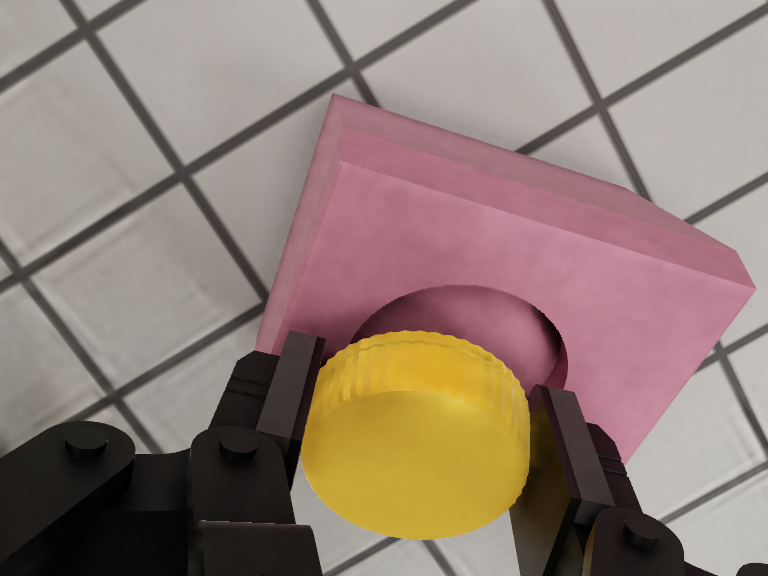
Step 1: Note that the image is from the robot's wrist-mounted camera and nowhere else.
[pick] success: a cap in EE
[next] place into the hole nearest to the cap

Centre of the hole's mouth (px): (455, 374)
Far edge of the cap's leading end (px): (422, 487)
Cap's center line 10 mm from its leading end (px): (414, 455)
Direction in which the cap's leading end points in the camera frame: [0.08, -0.61, 0.79]
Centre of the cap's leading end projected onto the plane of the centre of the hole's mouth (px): (416, 373)
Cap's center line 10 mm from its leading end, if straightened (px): (418, 455)
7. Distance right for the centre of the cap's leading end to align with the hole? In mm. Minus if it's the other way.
7.3
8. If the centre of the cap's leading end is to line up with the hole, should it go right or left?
Right
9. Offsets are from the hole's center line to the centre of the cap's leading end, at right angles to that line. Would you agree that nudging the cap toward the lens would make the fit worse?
Yes
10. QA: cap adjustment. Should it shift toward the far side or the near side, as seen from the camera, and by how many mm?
Far side, 0.7 mm
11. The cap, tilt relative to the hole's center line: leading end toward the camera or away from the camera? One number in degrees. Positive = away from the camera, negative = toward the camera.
0
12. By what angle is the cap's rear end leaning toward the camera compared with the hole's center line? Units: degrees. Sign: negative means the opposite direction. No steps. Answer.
0
